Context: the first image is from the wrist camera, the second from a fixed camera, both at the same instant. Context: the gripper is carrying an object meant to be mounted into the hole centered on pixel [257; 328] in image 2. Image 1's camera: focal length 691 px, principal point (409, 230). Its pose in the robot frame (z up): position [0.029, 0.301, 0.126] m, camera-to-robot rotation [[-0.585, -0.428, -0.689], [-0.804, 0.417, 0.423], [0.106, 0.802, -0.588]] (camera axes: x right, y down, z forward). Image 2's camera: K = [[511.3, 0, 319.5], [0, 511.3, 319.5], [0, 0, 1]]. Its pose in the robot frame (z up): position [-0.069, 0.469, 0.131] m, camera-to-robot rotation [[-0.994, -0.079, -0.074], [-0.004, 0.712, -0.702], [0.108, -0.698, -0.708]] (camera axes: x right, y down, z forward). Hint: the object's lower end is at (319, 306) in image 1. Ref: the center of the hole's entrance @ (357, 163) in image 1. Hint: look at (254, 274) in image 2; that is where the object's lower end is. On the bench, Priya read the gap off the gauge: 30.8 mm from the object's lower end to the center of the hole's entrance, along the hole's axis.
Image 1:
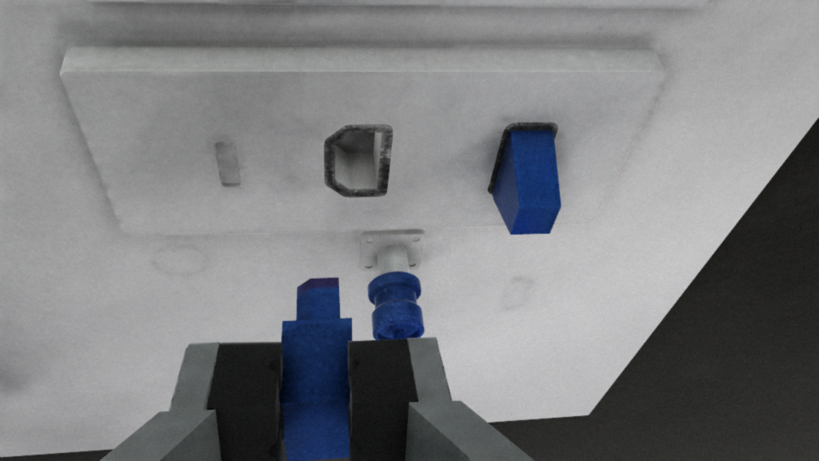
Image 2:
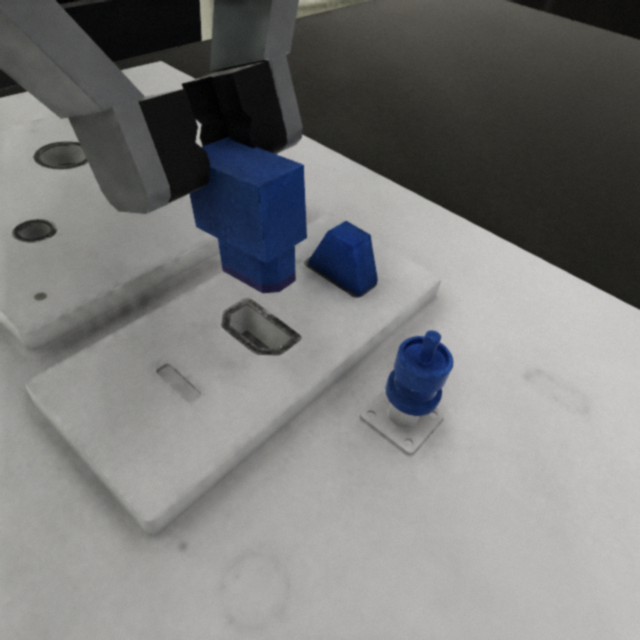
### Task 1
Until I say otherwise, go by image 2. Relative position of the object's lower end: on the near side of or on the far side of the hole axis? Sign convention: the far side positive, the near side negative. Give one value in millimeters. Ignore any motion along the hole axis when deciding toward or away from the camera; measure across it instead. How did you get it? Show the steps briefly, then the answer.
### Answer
Image 2: leading end at (254, 274), hole at (257, 328)
Image 1: leading end at (319, 306), hole at (357, 163)
Let g be the gap along the axis, d the offset away from image 2's camera, and s the offset to the right in image 2
s ≈ -0.9 mm
In image 2 it looks 12.2 mm out along the axis: 0.69 g + 0.73 d = 12.2
In image 1 it looks 27.8 mm out along the axis: 0.74 g - 0.43 d + 0.51 s = 27.8
Solving: g = 30.9 mm, d = -12.5 mm
Answer: -12.5

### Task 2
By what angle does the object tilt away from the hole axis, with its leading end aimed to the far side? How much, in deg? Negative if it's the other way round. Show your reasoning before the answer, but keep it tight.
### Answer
If it were straight, the object would be seen about 49° from end-on
It's seen about 54° from end-on
Its rear end leans 54 - 49 = 5° to the far side, so its leading end points to the near side
Answer: -5

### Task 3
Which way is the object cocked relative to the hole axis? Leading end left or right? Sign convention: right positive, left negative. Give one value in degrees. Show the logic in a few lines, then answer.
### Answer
Leading end at (254, 274)
20 mm back along its center line: (247, 193)
If it were straight, that would be at (256, 197)
The difference has a component of 9.8 px left
At about 5.06 px/mm, that's 9.8 / 5.06 = 1.9 mm
Its rear end leans asin(1.9 / 20) = 5° that way, so its leading end points right
Answer: 5

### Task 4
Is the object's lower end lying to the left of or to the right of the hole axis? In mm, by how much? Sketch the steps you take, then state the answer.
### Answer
Leading end at (254, 274), hole at (257, 328)
Gap along the axis ≈ 30.8 mm
Pushed straight in, it lands at (252, 361)
Its miss has a component of 3.3 px left
Scale that way ≈ 3.63 px/mm
Offset = 3.3 / 3.63 = 0.9 mm
Answer: 0.9 mm left
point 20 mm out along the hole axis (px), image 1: (363, 236)
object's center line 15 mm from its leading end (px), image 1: (320, 370)
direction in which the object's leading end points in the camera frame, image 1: [-0.11, -0.72, 0.69]
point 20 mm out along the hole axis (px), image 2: (258, 274)
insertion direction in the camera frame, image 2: [-0.11, 0.70, 0.71]
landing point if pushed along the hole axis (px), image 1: (315, 188)

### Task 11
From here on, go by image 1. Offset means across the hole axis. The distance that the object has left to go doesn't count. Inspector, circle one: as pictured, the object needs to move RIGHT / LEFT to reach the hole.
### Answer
Right

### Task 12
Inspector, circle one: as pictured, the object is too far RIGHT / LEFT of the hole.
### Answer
Left

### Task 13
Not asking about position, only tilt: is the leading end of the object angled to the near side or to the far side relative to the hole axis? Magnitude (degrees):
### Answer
7° to the far side

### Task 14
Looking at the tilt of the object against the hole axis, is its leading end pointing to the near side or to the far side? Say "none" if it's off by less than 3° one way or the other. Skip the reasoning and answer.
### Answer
far side
